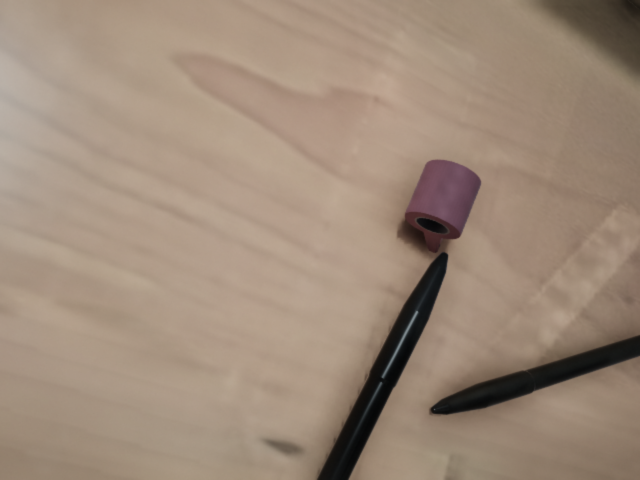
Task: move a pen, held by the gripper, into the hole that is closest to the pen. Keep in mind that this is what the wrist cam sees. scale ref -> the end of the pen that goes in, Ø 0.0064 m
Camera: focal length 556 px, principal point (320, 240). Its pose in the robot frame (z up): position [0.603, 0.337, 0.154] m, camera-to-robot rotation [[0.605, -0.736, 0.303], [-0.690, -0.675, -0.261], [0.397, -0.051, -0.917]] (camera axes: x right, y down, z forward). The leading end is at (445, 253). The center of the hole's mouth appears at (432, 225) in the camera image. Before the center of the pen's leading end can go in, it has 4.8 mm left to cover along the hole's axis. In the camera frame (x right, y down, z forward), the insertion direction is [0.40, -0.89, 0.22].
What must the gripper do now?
Tilt the pen's back end 4.3° right, pivoting on its leading end. Move the pen 6.5 mm left and 4.7 mm toward the camera. Then guide it straight in.
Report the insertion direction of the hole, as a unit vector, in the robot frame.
[0.97, 0.26, 0.00]
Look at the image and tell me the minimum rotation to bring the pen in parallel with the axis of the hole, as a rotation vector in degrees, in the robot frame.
[-1, 3, 3]
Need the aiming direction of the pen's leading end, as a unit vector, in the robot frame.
[0.98, 0.21, 0.06]
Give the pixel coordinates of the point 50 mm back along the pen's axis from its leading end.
(368, 409)
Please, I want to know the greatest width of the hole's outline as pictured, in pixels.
34 px
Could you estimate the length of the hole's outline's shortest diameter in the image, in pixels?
11 px
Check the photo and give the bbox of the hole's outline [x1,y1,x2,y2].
[416, 217, 447, 233]
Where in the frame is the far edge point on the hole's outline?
(430, 230)
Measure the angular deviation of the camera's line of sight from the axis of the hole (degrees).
71.2°
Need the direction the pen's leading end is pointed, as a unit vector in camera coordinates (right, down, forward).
[0.47, -0.86, 0.19]
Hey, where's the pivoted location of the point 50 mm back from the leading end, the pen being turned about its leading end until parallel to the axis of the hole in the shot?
(381, 415)
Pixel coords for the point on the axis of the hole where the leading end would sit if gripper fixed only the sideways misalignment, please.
(426, 240)
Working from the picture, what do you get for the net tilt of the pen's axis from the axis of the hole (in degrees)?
4.6°
